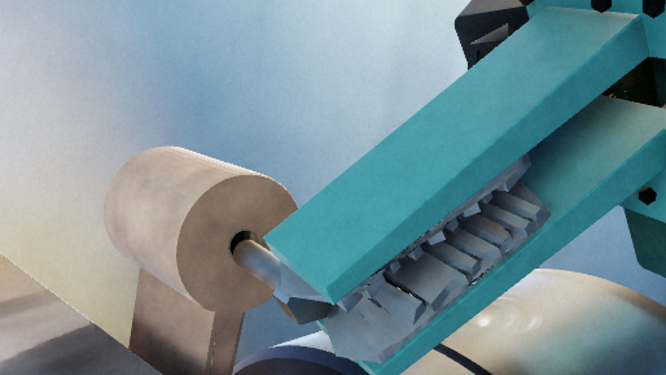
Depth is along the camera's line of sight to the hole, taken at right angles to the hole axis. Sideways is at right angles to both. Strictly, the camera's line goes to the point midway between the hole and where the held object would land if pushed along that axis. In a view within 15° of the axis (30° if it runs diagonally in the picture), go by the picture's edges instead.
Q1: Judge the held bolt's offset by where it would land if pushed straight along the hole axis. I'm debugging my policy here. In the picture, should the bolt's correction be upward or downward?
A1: Upward

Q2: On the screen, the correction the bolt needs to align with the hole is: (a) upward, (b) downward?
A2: (a) upward

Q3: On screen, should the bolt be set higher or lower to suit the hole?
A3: higher

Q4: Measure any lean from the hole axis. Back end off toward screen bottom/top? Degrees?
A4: Toward screen bottom, 4°

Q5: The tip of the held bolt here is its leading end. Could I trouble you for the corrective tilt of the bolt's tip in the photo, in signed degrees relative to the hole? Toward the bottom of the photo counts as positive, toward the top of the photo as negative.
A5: +4°

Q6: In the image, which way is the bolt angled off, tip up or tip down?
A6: Tip up

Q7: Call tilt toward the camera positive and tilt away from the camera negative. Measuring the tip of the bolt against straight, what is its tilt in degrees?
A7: -2°

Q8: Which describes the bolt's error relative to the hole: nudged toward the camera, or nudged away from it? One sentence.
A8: It's nudged toward the camera.

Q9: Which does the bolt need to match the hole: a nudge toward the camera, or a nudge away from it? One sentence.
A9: It needs a nudge away from the camera.
